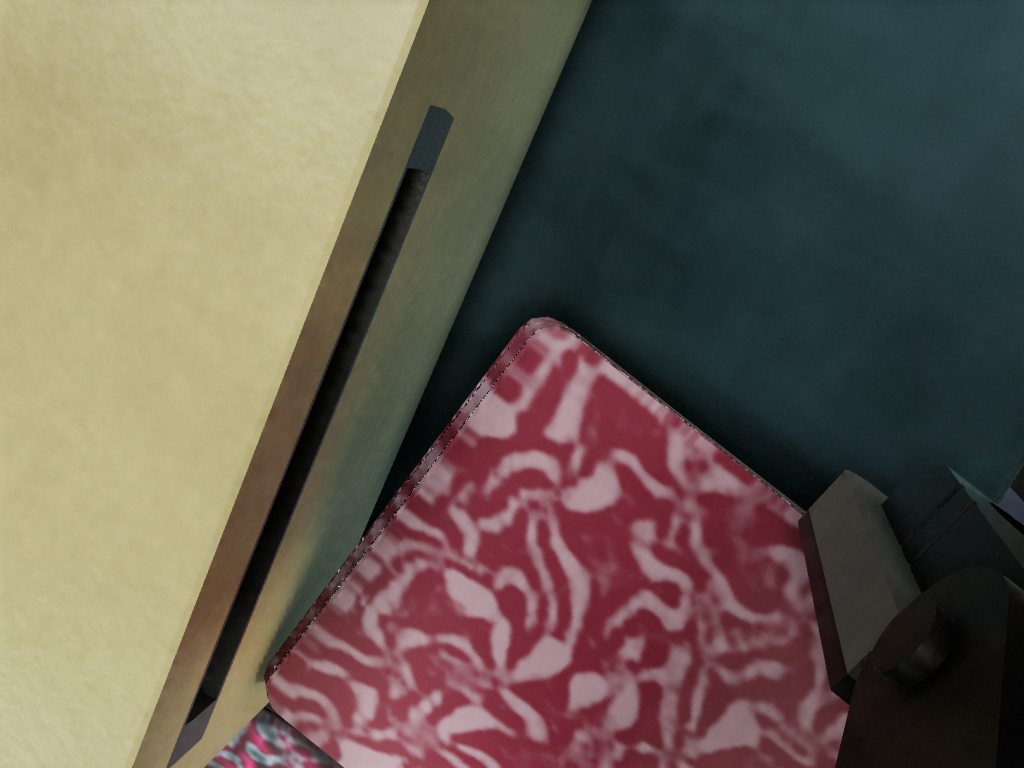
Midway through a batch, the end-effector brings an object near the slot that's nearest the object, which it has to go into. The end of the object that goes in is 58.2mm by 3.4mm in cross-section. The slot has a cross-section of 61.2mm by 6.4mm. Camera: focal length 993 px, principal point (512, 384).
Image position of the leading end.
(383, 507)

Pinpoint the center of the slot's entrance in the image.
(301, 463)

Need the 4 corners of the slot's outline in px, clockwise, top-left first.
(407, 167), (430, 170), (216, 699), (183, 728)

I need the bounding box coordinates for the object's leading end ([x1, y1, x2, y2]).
[257, 320, 526, 672]

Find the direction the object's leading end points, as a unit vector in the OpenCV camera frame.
[-0.79, -0.62, 0.03]

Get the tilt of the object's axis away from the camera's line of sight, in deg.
87 degrees

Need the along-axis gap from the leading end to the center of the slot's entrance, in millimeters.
6.2 mm

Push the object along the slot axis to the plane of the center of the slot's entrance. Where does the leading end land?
(334, 482)

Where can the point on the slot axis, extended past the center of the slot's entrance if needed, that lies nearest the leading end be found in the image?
(356, 492)

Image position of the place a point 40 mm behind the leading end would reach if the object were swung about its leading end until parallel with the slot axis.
(712, 683)

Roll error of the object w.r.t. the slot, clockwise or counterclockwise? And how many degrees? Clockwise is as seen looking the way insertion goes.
counterclockwise, 1 degree

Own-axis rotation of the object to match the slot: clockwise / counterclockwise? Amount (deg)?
clockwise, 1 degree

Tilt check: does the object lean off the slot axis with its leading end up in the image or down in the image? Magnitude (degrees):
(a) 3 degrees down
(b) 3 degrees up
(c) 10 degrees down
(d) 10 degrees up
d

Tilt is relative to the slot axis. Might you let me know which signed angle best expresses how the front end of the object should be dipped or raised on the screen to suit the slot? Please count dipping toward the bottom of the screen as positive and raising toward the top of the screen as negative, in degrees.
+10°

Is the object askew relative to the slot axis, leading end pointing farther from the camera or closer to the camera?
closer

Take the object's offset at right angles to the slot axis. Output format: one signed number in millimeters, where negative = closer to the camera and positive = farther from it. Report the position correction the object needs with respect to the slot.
-14.9

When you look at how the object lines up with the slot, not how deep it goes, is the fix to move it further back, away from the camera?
No
